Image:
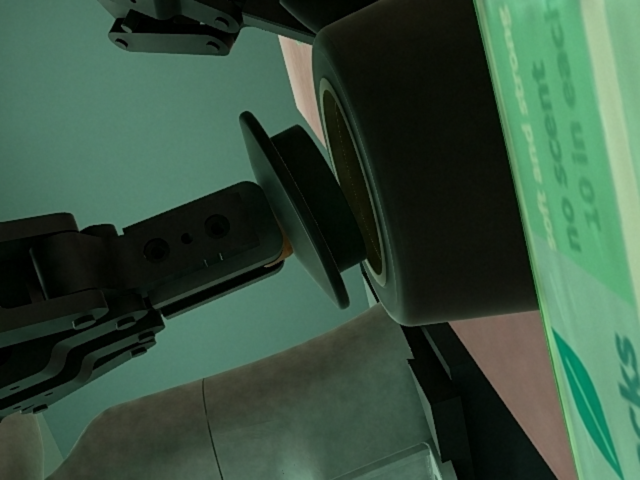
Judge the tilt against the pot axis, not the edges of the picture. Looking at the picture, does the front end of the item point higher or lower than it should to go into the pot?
higher
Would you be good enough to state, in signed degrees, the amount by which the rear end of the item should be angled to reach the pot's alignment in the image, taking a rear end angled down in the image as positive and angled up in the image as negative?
-11.3°
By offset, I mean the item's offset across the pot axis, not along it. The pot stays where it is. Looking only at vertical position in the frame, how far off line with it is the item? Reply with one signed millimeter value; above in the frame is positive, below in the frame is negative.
-1 mm
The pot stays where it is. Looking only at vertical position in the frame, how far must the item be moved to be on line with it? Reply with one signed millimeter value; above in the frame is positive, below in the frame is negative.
+1 mm
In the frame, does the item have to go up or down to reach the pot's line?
It has to go up in the frame.
